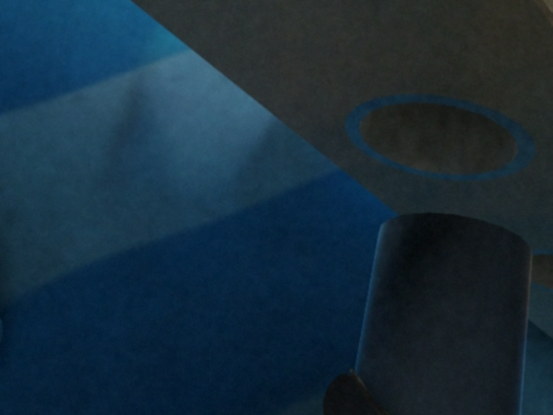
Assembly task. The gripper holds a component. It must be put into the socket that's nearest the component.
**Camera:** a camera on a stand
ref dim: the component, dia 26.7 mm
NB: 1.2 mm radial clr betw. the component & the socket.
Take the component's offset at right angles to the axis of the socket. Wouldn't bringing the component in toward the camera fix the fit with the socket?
Yes
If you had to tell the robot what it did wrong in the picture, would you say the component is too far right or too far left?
I'd say it's too far right.
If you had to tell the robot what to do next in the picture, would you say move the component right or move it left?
I'd say move it left.
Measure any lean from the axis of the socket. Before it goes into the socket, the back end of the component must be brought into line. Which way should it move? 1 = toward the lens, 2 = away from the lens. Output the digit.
2
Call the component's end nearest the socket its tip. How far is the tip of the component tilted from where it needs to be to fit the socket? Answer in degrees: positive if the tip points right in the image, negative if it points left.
-2.1°
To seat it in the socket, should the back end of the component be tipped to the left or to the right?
left
